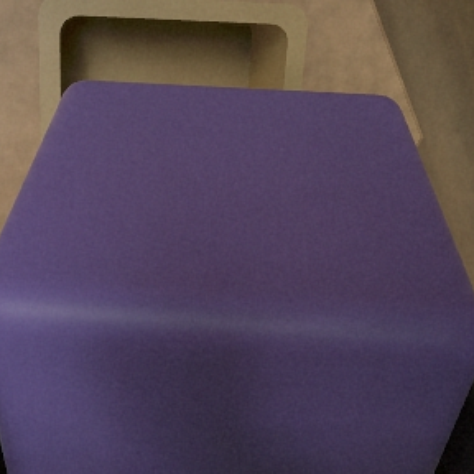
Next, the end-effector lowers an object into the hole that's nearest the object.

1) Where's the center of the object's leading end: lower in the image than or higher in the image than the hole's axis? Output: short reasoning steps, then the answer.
Leading end at (222, 215), hole at (173, 135)
Gap along the axis ≈ 42.4 mm
Pushed straight in, it lands at (171, 150)
Its miss has a component of 14.8 px toward the bottom of the picture
Scale that way ≈ 5.0 px/mm
Offset = 14.8 / 5.0 = 3.0 mm
So: Lower
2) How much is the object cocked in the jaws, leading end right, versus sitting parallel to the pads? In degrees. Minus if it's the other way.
0
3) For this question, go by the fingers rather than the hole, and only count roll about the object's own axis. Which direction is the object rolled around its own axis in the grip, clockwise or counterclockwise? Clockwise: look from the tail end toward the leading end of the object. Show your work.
Across its leading end, its midline runs from (79, 207) to (367, 223)
Square in the fingers, that would run from (79, 203) to (366, 227)
So it's rolled about 2° counterclockwise
So: Counterclockwise
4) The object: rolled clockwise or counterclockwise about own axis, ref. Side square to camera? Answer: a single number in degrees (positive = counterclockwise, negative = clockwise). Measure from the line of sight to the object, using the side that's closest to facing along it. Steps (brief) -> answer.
Across its leading end, its midline runs from (79, 207) to (367, 223)
Square to the camera, that would run from (79, 211) to (368, 220)
So it's rolled about 2° clockwise
So: -2
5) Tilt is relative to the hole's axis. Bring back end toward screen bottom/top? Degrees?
Toward screen top, 18°
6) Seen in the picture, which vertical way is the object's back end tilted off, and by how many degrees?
Down, 18°
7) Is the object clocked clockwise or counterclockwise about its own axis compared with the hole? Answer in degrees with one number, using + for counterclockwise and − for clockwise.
2
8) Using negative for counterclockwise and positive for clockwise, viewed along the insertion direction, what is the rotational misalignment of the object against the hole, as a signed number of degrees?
-2°
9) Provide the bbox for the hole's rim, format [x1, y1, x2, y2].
[59, 14, 289, 242]
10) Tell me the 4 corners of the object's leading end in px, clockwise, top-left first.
(67, 73), (399, 90), (343, 326), (88, 311)
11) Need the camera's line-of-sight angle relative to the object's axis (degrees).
36
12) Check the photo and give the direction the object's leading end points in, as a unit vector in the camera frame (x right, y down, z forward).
[0.06, -0.61, 0.79]
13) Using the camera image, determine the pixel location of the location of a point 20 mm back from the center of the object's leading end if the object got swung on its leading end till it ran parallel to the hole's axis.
(264, 269)
